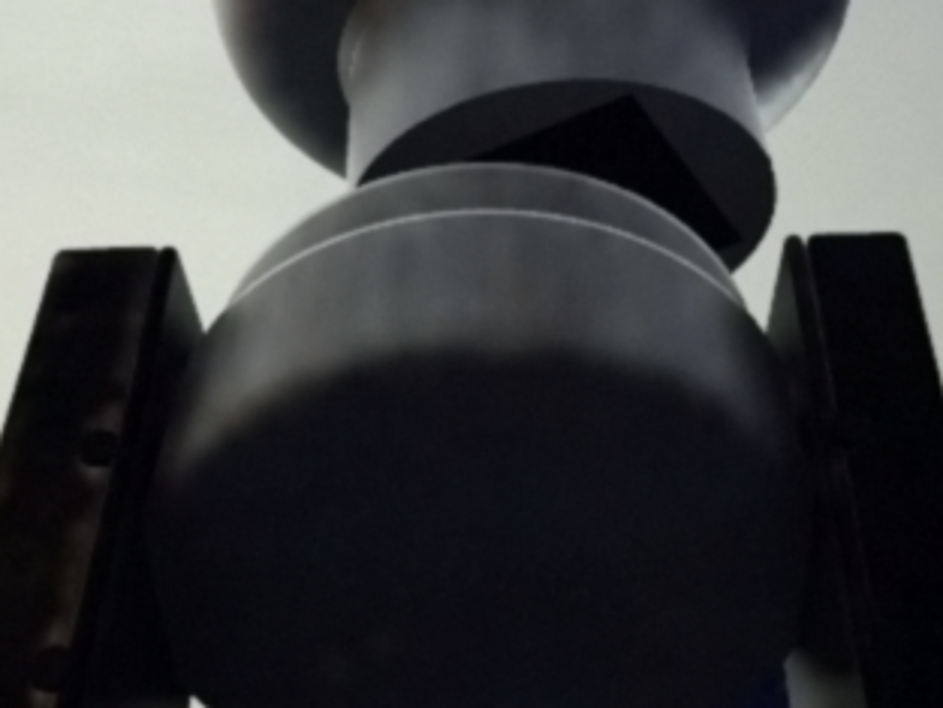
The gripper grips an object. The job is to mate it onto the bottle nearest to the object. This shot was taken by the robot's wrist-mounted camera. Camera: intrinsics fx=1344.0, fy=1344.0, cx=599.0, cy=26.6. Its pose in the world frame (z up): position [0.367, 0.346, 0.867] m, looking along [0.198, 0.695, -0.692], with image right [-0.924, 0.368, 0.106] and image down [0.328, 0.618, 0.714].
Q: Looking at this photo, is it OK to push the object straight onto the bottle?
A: No. Swing the object's back end 3° right and 15° away from the camera, pivoting on its leading end. Shift the object 6.2 mm right. Then slide it straight on.

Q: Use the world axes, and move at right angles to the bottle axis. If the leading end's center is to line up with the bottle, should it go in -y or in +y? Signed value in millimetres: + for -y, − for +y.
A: -2.2

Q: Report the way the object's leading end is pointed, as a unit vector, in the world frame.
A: [0.06, 0.26, -0.96]

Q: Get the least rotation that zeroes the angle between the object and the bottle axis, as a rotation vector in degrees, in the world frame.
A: [-15, 3, 0]

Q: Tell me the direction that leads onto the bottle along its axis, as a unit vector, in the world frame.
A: [0.00, 0.00, -1.00]

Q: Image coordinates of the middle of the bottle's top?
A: (564, 223)

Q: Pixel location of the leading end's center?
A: (489, 380)

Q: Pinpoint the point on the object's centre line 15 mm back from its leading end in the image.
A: (485, 569)

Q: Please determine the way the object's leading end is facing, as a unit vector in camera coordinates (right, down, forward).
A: [-0.06, -0.51, 0.86]

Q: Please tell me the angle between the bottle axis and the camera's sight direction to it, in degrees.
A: 54°

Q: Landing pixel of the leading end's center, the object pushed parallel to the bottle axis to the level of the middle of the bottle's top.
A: (480, 231)

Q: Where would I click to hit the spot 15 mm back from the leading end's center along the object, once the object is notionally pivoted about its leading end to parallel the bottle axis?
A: (501, 604)

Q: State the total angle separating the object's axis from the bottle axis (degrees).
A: 16°
